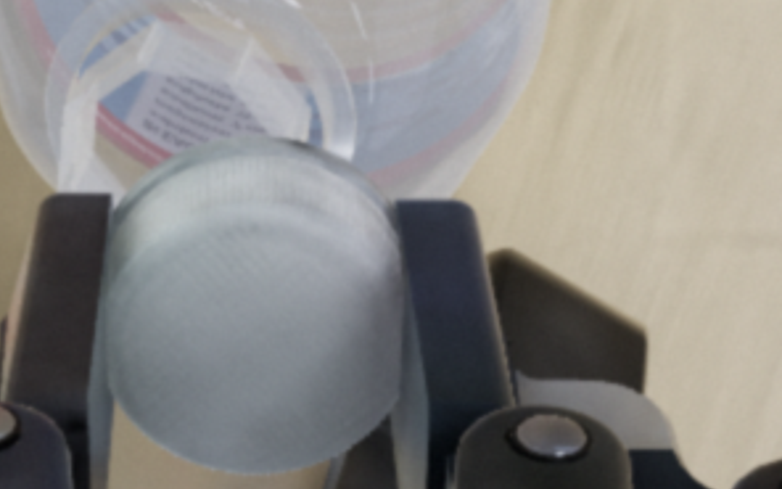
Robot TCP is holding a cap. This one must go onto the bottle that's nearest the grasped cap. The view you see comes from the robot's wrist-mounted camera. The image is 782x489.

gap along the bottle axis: 4.4 mm
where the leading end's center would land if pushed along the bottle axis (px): [262, 253]
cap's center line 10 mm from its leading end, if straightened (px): [235, 332]
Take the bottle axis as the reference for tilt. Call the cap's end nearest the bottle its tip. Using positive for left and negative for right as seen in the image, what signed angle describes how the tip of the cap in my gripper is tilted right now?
10°
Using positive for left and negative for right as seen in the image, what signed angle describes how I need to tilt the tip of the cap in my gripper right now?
-10°
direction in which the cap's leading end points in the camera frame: [0.01, -0.42, 0.91]
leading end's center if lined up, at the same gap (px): [165, 192]
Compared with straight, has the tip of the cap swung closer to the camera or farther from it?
farther
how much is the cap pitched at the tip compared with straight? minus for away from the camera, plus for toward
-4°
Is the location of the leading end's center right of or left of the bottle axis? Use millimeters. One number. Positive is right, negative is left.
10.3
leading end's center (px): [254, 276]
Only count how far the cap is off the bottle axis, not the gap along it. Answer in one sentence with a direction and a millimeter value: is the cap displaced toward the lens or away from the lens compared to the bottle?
It is displaced 4.8 mm away from the lens.
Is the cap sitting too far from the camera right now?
Yes
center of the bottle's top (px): [175, 170]
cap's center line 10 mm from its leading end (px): [256, 333]
